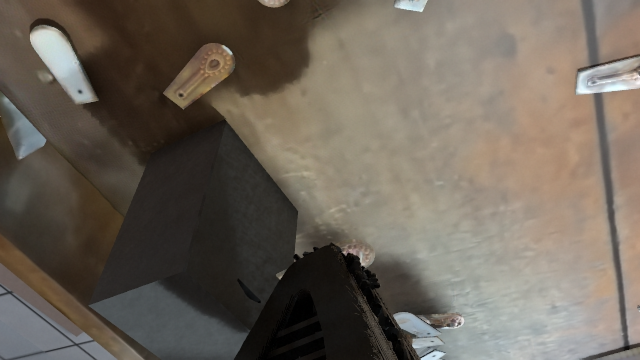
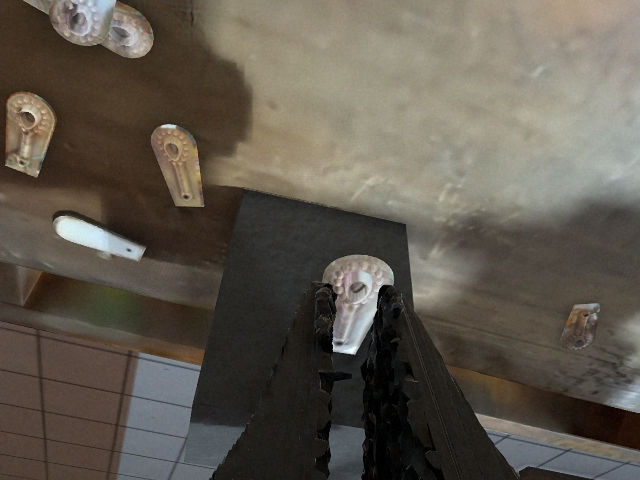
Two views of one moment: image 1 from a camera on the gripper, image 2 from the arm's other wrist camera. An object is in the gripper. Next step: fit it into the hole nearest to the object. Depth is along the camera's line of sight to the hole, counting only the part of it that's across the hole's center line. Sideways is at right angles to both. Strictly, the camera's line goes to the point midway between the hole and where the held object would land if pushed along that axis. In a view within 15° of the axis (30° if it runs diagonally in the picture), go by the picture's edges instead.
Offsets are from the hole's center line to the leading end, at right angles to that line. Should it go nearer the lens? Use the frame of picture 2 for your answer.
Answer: No
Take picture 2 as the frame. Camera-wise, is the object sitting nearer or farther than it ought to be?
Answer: nearer
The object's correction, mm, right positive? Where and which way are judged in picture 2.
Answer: 0.7 mm
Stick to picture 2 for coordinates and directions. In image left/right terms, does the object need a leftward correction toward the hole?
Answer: No
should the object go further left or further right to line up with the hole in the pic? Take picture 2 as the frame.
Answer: further right
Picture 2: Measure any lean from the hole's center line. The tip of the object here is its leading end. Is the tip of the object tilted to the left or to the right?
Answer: The tip is tilted to the right.
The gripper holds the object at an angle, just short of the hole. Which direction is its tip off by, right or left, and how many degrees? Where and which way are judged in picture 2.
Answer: Right, 4.3 degrees
